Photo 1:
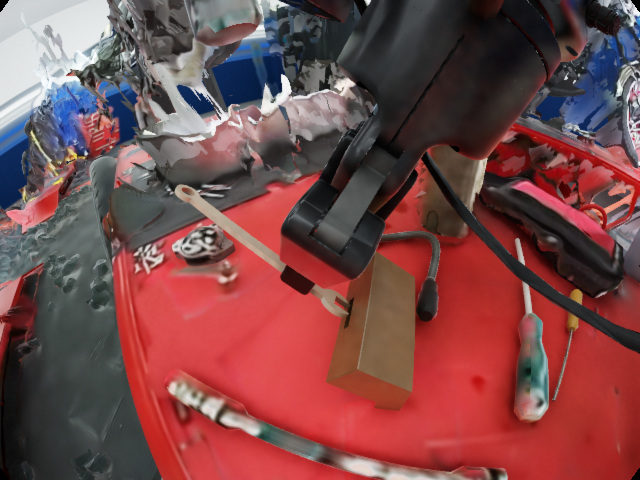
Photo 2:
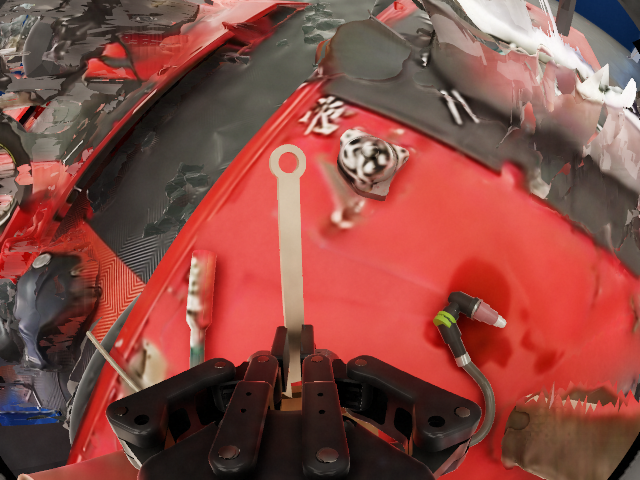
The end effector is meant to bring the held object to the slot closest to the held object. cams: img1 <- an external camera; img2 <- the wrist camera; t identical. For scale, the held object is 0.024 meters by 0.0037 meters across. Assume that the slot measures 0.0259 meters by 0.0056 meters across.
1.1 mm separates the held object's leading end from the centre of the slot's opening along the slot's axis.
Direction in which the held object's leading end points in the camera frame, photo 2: [0.02, 0.98, 0.18]
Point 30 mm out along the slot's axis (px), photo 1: [312, 292]

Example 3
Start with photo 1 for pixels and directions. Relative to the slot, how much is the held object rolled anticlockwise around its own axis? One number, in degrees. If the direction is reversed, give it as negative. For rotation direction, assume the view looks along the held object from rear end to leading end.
22

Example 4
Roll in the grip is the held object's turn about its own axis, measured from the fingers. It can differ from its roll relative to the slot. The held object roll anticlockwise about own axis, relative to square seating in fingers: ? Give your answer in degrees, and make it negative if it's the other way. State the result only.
22

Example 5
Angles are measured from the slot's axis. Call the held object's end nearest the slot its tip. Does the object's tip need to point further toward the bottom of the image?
No
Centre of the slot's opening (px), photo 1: [349, 312]
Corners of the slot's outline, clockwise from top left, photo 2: [280, 394], [318, 389], [318, 395], [279, 399]

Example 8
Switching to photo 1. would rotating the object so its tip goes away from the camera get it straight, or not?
yes

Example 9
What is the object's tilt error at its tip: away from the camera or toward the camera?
The tip is off by 7° toward the camera.
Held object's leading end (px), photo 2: [299, 394]
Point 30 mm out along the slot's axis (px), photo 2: [289, 360]
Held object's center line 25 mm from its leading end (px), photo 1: [319, 291]
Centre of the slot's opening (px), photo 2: [298, 394]
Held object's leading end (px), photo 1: [348, 311]
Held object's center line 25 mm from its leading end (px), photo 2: [297, 364]
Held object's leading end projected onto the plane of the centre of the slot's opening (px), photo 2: [299, 395]
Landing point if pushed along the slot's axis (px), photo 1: [349, 312]
